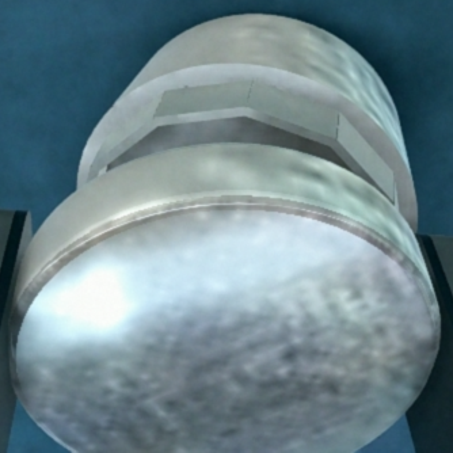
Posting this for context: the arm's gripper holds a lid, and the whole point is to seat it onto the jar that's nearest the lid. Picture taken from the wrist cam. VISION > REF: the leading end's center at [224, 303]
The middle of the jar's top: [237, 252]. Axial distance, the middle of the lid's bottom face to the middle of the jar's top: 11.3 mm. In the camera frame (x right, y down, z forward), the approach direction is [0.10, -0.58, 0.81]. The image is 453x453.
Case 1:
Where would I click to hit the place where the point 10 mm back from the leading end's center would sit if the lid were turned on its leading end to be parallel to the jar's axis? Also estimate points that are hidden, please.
[212, 355]
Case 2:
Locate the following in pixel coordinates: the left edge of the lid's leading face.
[16, 287]
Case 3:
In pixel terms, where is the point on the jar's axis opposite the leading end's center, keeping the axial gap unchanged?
[225, 302]
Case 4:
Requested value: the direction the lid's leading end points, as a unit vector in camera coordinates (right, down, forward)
[-0.09, -0.63, 0.77]
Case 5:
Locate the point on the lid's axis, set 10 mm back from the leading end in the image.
[228, 358]
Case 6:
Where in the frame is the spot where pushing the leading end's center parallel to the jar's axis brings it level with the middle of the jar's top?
[236, 253]
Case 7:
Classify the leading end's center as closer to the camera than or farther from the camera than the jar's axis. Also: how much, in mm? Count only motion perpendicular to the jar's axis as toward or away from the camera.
0.2 mm farther
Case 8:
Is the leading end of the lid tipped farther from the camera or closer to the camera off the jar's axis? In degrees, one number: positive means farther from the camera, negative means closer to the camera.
-1.3
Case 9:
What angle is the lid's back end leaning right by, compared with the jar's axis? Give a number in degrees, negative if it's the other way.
11.8
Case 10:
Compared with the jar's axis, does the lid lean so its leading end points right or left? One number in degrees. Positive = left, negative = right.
11.8
